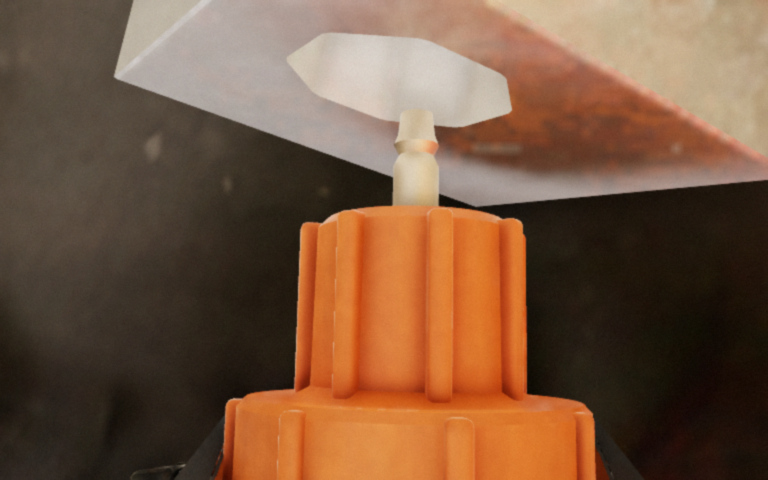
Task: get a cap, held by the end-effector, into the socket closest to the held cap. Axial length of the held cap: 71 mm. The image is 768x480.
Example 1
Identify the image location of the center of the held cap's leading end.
(416, 114)

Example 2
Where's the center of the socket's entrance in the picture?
(400, 86)

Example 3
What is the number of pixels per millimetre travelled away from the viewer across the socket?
2.0

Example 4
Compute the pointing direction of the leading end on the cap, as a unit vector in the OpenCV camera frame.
[0.02, -0.99, 0.15]

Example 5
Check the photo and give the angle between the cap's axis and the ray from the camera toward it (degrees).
71 degrees

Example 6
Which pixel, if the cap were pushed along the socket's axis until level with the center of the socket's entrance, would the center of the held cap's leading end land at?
(421, 91)

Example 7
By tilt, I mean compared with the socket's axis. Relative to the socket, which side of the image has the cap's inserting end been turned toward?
Left

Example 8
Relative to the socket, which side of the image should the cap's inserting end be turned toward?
Right

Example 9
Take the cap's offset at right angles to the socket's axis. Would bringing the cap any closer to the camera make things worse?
No

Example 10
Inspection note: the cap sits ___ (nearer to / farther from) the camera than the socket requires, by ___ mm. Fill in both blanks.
Farther from, 0.8 mm
